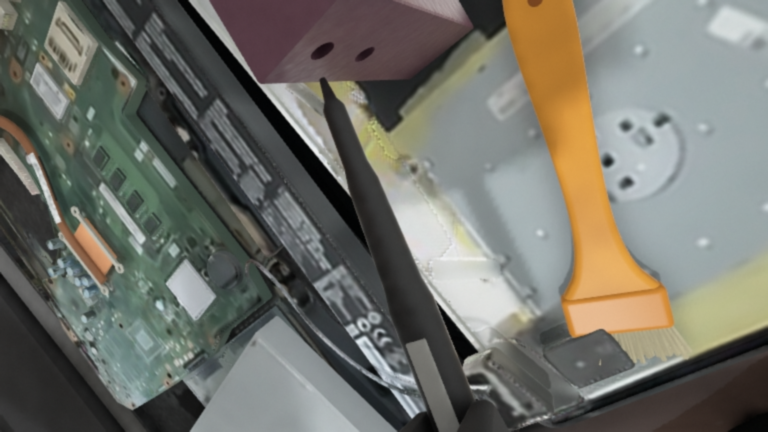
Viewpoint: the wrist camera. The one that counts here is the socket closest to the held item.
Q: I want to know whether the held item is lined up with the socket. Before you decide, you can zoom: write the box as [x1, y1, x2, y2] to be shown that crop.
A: [230, 40, 430, 240]
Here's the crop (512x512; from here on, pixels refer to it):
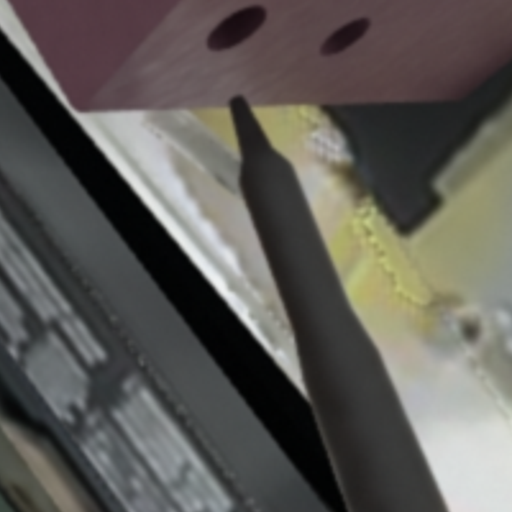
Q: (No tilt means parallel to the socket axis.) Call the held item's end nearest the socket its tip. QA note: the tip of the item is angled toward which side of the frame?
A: Right
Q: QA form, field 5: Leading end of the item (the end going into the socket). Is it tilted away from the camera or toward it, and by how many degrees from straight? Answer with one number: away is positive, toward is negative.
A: 9°
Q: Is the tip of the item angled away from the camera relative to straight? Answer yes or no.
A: yes
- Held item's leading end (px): (236, 100)
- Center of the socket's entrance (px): (236, 28)
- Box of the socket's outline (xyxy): [206, 5, 266, 50]
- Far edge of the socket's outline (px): (243, 41)
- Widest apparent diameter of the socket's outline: 69 px
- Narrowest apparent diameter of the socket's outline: 29 px
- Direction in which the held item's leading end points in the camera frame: [-0.37, -0.92, 0.12]
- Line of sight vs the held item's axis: 62°
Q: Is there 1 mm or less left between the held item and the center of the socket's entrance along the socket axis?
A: No
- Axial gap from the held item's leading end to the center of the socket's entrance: 5 mm
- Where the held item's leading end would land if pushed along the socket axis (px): (205, 48)
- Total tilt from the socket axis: 13°
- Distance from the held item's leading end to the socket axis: 3 mm
